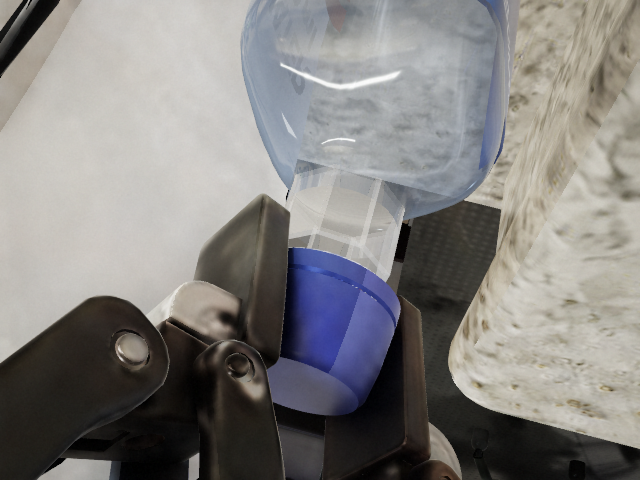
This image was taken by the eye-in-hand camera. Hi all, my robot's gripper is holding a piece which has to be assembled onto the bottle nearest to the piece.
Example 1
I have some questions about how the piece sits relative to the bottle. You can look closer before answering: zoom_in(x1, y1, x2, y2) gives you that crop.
zoom_in(210, 210, 470, 470)
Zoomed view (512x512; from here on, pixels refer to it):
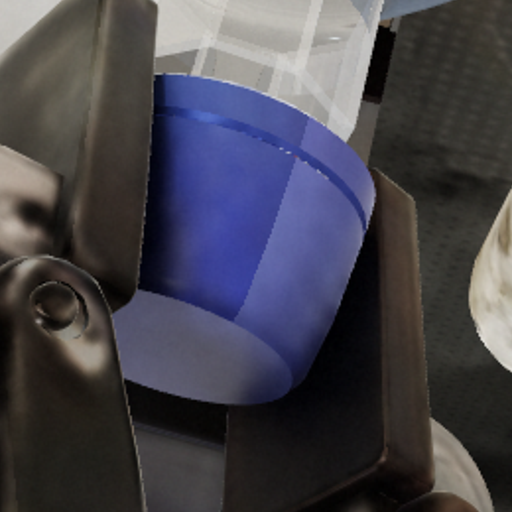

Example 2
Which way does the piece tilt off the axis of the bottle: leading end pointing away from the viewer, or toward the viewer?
toward

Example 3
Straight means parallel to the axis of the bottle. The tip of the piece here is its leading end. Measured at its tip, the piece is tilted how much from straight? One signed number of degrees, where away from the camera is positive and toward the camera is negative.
-3°

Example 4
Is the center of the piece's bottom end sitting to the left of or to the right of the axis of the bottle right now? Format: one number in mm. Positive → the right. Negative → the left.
0.6

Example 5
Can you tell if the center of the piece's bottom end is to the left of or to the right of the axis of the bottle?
right
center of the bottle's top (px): x=231, y=115
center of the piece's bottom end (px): x=225, y=155
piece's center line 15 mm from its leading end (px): x=183, y=286
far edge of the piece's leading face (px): x=207, y=218
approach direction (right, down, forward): [0.24, -0.79, 0.56]
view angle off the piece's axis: 62°
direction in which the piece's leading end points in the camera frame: [0.28, -0.81, 0.52]

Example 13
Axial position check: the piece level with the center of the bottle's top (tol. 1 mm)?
no
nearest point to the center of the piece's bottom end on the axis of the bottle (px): x=220, y=153
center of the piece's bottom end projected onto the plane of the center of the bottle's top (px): x=236, y=117
